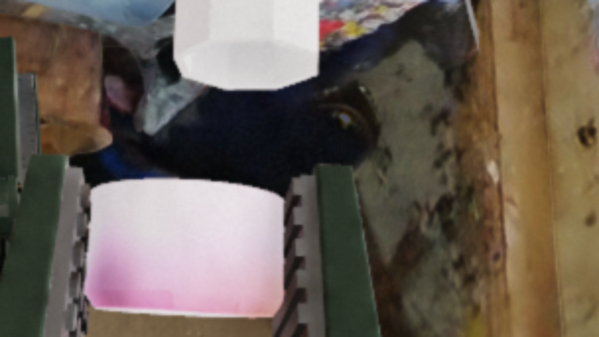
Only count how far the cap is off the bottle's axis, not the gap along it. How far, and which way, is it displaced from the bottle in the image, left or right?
7.9 mm left
